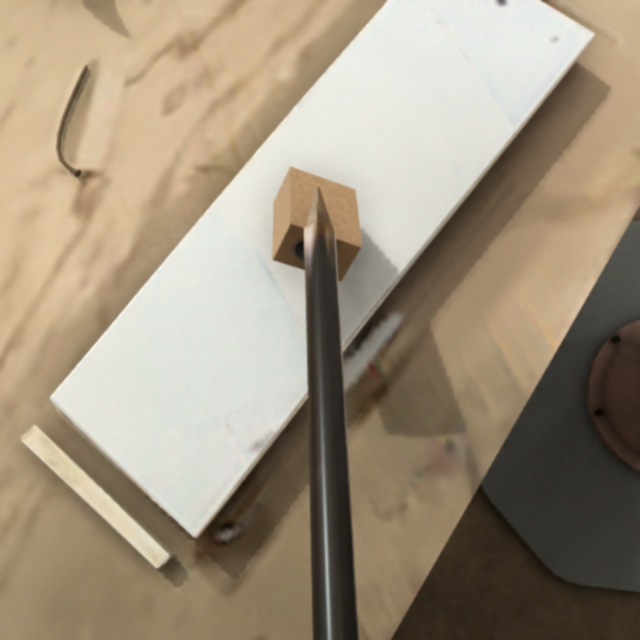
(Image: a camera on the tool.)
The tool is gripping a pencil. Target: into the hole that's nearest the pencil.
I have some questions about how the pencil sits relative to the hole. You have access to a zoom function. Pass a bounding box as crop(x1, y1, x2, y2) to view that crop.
crop(210, 50, 450, 290)
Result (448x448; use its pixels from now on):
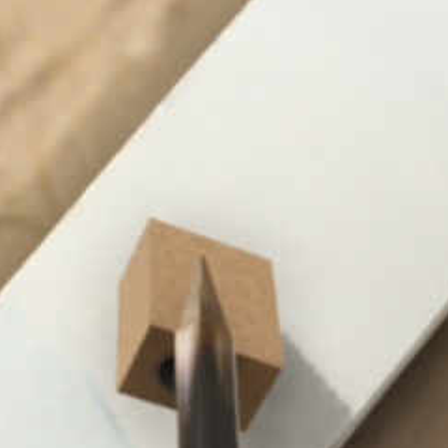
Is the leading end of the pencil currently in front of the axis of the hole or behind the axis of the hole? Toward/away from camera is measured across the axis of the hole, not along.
In front
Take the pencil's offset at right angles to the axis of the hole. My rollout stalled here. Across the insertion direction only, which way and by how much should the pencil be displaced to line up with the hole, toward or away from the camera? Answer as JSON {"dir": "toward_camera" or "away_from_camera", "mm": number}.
{"dir": "away_from_camera", "mm": 19.7}
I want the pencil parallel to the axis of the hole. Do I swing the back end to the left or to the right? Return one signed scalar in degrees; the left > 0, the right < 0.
-1
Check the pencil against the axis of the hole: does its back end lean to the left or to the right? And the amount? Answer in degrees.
1° left
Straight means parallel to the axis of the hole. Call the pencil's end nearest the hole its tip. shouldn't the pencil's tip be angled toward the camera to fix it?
no
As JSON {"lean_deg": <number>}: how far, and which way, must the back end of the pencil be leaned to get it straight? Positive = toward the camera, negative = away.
{"lean_deg": 11}
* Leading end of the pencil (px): (201, 256)
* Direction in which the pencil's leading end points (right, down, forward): [-0.03, -0.81, 0.59]
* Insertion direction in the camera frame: [-0.03, -0.68, 0.73]
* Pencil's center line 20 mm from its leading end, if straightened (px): (206, 346)
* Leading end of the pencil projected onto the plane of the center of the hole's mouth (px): (201, 255)
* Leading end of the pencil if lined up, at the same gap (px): (183, 375)
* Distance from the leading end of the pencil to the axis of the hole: 20.0 mm
